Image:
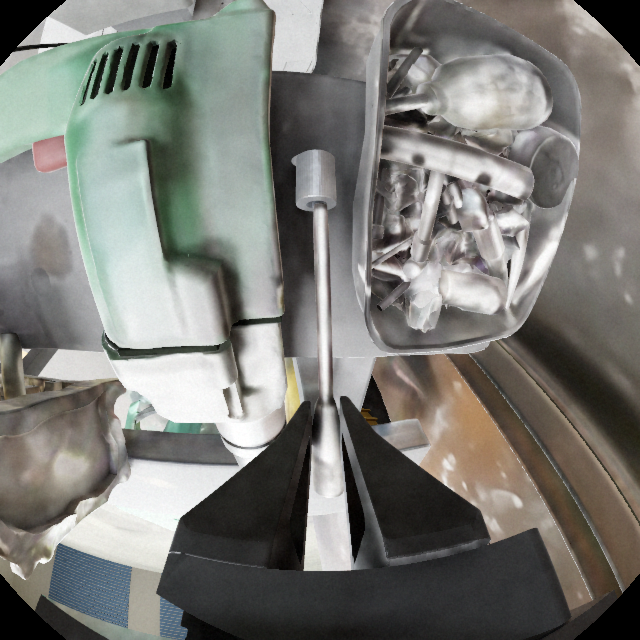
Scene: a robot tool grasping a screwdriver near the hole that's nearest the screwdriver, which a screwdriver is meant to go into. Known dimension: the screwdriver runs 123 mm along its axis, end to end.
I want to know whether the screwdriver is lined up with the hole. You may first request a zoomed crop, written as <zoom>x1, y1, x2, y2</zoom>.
<zoom>280, 180, 380, 280</zoom>
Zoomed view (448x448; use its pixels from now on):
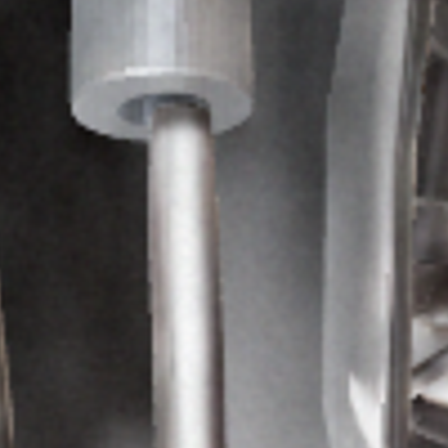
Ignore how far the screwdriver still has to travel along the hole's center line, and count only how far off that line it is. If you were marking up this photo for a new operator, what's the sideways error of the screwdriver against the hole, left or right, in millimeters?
Right, 1.5 mm
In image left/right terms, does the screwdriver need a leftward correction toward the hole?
Yes
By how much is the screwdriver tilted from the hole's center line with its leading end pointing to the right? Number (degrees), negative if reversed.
0
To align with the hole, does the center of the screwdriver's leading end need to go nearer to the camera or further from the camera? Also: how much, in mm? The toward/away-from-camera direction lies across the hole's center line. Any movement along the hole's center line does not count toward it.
Further, 1.8 mm
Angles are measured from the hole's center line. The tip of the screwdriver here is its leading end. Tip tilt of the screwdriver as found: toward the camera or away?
As found, the tip is tilted 8° toward the camera.
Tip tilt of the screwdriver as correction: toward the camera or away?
As correction, the tip should be tilted 8° away from the camera.
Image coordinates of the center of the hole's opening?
[162, 109]
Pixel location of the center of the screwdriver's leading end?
[180, 107]
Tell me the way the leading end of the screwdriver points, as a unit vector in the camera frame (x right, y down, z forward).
[-0.03, -0.99, -0.15]
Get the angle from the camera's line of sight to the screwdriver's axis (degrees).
75°
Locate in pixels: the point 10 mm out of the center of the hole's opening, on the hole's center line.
[165, 220]
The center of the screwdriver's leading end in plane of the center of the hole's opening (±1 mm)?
Yes
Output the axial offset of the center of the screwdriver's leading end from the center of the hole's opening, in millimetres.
0.6 mm
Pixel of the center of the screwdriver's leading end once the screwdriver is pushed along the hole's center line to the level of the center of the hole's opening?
[180, 100]
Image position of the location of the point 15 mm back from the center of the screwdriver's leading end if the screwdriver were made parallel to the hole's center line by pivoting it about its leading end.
[184, 279]
